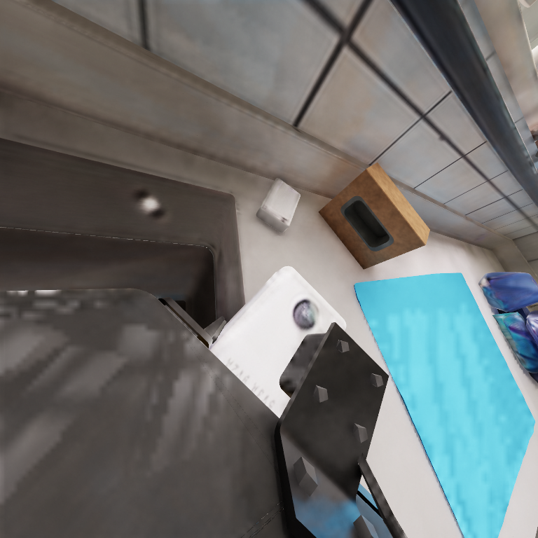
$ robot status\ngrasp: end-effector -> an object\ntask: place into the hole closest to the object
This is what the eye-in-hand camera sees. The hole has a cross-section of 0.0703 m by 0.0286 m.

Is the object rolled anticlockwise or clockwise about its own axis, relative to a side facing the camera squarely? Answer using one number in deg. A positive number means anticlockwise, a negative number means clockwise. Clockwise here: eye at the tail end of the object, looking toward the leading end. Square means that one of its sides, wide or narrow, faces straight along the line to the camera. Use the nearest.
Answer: -19

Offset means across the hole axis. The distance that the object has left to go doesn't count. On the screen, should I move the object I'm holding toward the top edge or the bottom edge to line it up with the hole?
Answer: bottom

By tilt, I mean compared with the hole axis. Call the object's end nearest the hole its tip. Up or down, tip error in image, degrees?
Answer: Up 16°

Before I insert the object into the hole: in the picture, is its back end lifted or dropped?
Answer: Dropped

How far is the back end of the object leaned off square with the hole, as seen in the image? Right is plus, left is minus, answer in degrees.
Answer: -4°

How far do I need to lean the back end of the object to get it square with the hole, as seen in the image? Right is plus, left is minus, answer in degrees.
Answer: 4°

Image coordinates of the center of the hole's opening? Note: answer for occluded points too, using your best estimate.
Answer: (365, 224)

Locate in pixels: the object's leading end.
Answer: (313, 294)

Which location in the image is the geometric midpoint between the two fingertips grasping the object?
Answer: (249, 365)

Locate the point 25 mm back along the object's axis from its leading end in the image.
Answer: (295, 317)

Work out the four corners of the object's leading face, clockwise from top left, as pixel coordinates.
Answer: (282, 270), (291, 264), (348, 321), (331, 320)

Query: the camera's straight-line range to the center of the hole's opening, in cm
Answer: 28.7 cm

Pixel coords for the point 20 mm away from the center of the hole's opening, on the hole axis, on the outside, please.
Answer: (361, 230)

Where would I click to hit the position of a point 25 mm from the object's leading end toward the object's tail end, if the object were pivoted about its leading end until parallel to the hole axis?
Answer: (296, 313)

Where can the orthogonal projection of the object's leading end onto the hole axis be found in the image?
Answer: (307, 293)

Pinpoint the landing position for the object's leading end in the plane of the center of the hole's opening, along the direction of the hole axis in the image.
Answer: (370, 224)
